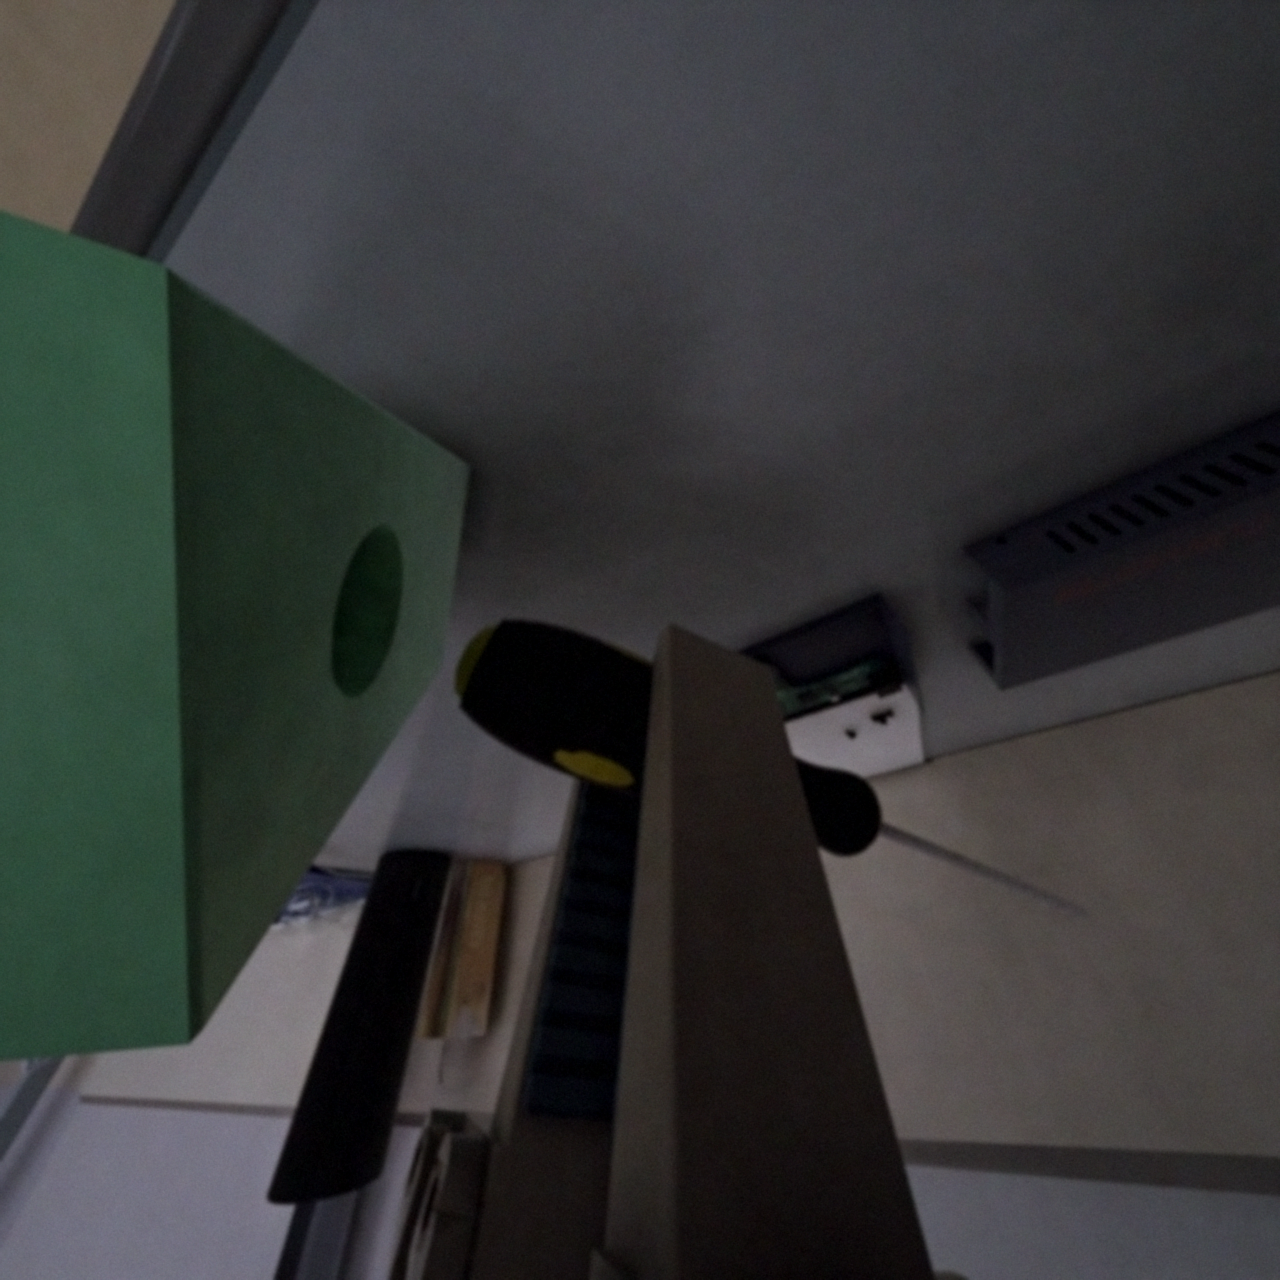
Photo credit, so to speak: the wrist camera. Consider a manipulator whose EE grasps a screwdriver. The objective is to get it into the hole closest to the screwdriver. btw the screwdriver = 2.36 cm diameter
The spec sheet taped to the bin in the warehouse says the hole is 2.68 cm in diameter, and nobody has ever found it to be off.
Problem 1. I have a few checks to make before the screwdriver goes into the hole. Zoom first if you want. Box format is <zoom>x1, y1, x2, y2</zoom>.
<zoom>290, 470, 790, 970</zoom>
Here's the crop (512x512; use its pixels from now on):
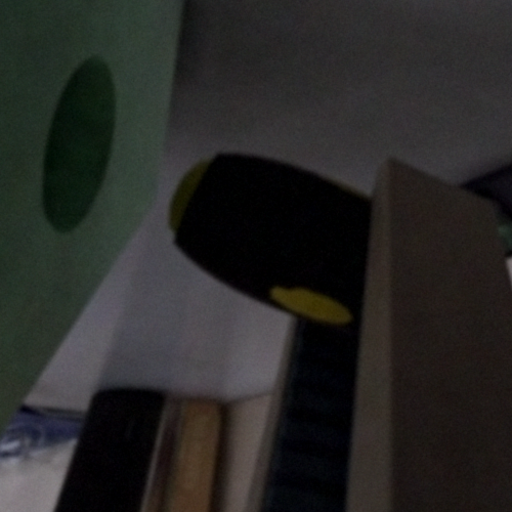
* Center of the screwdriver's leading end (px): [176, 188]
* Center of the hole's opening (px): [85, 145]
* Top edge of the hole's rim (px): [104, 58]
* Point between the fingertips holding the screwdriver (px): [385, 248]
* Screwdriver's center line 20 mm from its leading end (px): [292, 236]
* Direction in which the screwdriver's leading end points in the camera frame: [-0.88, -0.42, -0.22]
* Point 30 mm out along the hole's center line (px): [283, 179]
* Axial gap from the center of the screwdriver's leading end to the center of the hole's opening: 13.6 mm
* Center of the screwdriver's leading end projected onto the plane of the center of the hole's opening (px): [78, 173]
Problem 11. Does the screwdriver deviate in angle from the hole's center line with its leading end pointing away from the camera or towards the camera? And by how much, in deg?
2° away
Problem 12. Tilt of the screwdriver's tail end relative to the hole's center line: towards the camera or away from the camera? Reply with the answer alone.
Towards
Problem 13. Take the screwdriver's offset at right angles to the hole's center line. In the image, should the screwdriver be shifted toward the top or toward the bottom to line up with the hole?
Toward the top
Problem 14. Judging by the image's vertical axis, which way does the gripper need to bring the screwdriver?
Up
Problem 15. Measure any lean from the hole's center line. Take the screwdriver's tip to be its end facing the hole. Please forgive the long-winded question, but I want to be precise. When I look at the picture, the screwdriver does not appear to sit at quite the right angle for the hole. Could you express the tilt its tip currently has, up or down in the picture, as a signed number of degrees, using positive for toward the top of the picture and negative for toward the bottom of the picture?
+15°
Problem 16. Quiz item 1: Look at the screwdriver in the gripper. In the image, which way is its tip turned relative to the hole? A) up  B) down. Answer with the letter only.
A
